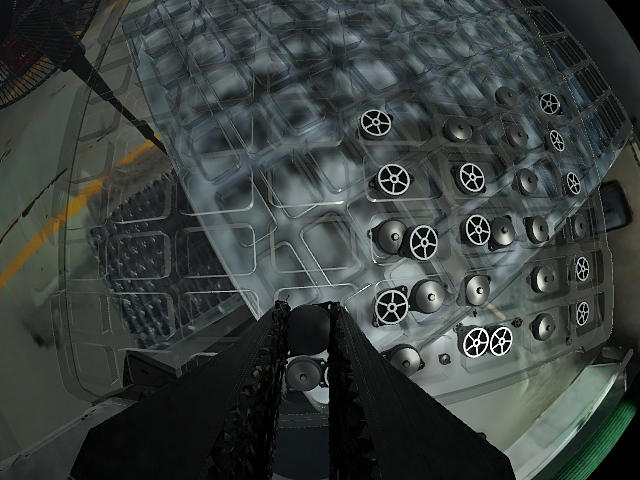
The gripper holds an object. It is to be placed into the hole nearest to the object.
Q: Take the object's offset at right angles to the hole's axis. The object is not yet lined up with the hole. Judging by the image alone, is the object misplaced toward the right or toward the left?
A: Toward the left
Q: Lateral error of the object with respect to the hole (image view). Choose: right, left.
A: Left
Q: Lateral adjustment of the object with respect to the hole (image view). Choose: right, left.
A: Right
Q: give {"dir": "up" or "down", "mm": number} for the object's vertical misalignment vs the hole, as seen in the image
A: {"dir": "down", "mm": 1.7}
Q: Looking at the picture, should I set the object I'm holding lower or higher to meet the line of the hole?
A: higher
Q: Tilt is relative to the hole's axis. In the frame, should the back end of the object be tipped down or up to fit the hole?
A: down
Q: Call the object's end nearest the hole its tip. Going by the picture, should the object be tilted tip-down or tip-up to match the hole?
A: tip-up
